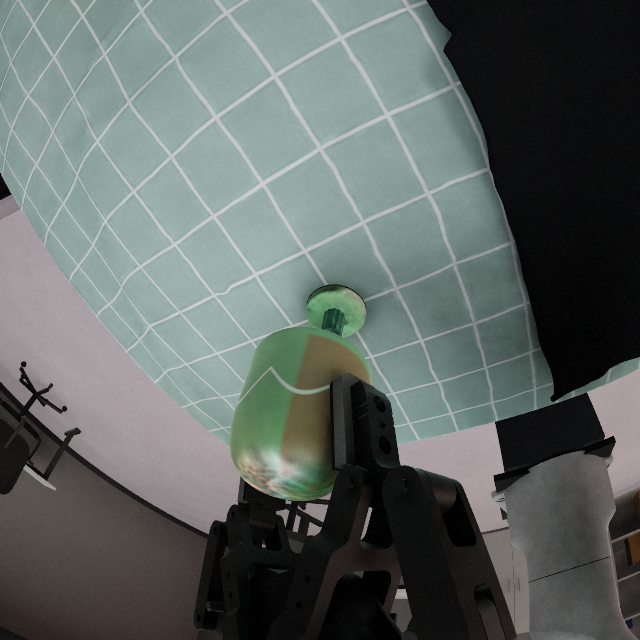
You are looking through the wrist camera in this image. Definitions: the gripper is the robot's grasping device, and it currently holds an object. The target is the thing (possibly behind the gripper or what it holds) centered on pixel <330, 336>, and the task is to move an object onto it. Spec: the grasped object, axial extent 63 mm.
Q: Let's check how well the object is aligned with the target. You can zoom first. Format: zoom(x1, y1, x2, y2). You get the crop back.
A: zoom(210, 250, 420, 460)
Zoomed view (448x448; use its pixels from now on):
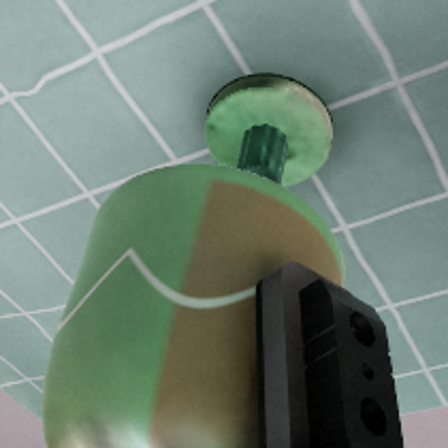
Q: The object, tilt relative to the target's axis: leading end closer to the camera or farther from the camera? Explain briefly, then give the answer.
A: If it were straight, the object would be seen about 49° from end-on
It's seen about 46° from end-on
Its tail end leans 49 - 46 = 3° closer to the camera, so its leading end points farther from the camera
Answer: farther
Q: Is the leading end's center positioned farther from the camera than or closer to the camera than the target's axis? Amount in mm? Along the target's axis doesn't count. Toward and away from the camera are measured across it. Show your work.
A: Leading end at (214, 265), target at (256, 185)
Gap along the axis ≈ 34.8 mm
Pushed straight on, it lands at (238, 171)
Its miss has a component of 9.3 px closer to the camera
Scale that way ≈ 2.75 px/mm
Offset = 9.3 / 2.75 = 3.4 mm
Answer: closer, 3.4 mm
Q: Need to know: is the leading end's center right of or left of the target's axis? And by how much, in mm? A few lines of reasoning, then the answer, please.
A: Leading end at (214, 265), target at (256, 185)
Gap along the axis ≈ 34.8 mm
Pushed straight on, it lands at (238, 171)
Its miss has a component of 20.4 px left
Scale that way ≈ 3.66 px/mm
Offset = 20.4 / 3.66 = 5.6 mm
Answer: left, 5.6 mm
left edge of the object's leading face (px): (91, 235)
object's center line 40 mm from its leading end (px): (179, 406)
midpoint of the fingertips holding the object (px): (204, 364)
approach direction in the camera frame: [0.16, -0.61, 0.78]
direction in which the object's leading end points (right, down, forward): [0.15, -0.57, 0.81]
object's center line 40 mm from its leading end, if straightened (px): (178, 412)
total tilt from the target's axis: 3 degrees
